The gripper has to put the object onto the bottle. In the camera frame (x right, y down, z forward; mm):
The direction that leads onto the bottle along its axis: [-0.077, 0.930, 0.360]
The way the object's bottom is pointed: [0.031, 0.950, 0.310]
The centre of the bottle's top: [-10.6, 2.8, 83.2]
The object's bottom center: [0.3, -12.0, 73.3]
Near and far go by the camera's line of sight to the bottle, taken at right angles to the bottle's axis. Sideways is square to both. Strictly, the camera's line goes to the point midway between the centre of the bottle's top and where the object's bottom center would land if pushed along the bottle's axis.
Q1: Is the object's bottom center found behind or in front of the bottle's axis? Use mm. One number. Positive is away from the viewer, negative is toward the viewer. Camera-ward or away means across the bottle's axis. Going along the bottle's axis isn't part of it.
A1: -4
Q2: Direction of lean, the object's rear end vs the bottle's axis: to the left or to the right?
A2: Left
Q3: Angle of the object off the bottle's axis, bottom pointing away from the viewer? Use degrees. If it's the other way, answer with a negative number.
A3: -3.4
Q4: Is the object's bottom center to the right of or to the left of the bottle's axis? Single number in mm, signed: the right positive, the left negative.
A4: 9
